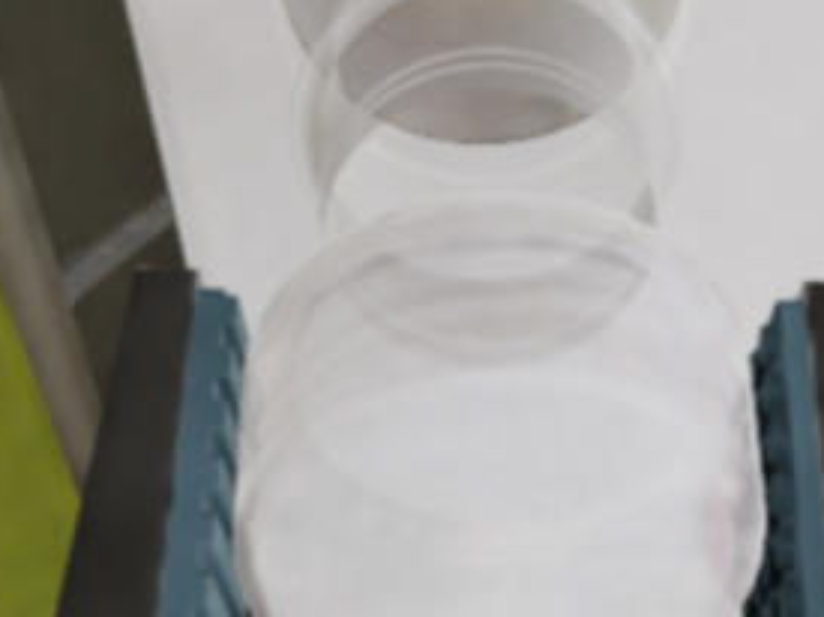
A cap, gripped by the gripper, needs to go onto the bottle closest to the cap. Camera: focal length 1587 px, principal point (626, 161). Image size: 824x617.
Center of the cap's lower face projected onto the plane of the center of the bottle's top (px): (495, 224)

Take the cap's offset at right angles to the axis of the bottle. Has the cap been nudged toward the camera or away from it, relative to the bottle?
Away from it

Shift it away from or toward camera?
Toward
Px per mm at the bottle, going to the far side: 8.6
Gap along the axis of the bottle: 0.0250 m

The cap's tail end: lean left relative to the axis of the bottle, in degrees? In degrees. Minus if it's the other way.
0
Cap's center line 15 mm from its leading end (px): (502, 516)
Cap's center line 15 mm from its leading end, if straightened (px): (501, 503)

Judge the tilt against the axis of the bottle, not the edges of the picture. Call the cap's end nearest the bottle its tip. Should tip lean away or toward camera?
away

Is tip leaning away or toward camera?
toward
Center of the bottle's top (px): (491, 218)
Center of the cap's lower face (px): (498, 381)
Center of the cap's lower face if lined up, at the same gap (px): (493, 376)
